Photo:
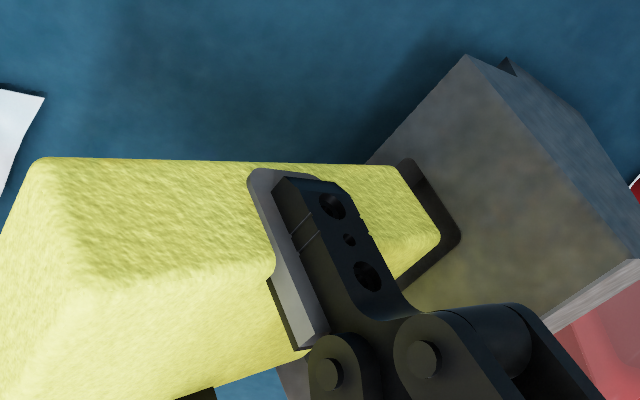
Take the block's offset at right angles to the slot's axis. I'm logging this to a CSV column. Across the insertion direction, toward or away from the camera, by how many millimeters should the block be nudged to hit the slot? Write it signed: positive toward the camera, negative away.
0.8
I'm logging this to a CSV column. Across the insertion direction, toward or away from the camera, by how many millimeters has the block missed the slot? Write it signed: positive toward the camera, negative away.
-0.8
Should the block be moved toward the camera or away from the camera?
toward the camera
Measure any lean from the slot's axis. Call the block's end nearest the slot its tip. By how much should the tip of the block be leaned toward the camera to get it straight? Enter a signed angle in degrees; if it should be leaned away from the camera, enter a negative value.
2.9°
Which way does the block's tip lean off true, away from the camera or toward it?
Away
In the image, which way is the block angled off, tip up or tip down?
Tip up
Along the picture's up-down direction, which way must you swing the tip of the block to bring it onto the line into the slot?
Downward
